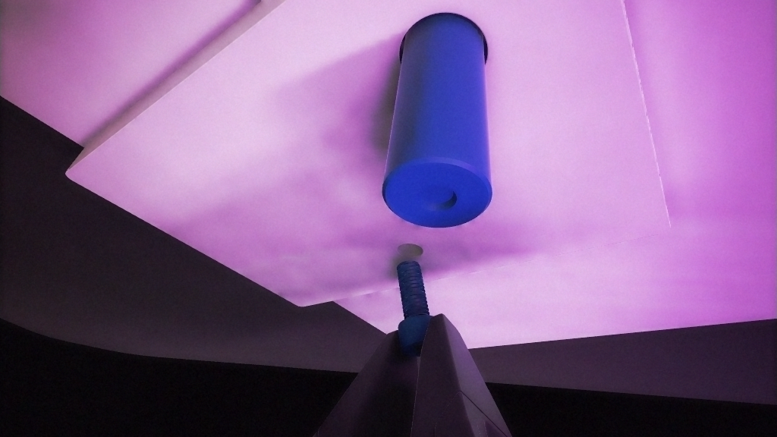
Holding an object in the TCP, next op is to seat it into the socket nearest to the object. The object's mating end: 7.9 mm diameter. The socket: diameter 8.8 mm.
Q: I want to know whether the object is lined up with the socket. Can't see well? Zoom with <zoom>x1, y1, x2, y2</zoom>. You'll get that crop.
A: <zoom>330, 220, 490, 380</zoom>
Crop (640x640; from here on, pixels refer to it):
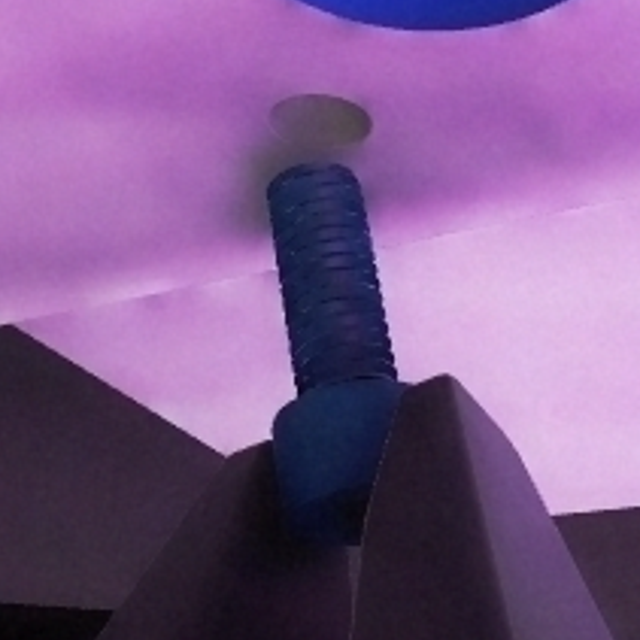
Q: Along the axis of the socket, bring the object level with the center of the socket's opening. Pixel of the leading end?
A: (319, 113)
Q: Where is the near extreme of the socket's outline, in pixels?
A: (321, 96)
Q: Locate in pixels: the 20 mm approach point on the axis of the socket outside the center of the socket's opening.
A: (300, 339)
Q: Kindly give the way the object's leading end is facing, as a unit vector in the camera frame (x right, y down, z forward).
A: [-0.12, -0.78, 0.62]
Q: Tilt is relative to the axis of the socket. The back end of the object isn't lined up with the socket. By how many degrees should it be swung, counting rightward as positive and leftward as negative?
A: -13°
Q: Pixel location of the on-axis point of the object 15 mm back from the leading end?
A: (341, 353)
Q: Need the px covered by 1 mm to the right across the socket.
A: 11.6
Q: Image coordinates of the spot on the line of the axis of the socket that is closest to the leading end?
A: (312, 197)
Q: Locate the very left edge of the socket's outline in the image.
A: (268, 118)
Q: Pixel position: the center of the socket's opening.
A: (319, 123)
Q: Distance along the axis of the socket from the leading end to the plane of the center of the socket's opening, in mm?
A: 7.2 mm
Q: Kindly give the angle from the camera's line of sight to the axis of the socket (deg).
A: 59
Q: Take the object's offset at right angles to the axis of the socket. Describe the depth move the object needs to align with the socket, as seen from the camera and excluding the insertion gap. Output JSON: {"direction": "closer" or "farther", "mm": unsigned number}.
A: {"direction": "farther", "mm": 1.7}
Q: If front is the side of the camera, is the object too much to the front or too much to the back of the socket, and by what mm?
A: Too much to the front, 1.7 mm.
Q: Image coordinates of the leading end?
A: (313, 187)
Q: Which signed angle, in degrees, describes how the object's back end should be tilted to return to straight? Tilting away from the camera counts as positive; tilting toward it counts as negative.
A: +3°
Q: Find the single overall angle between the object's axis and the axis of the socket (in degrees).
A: 13
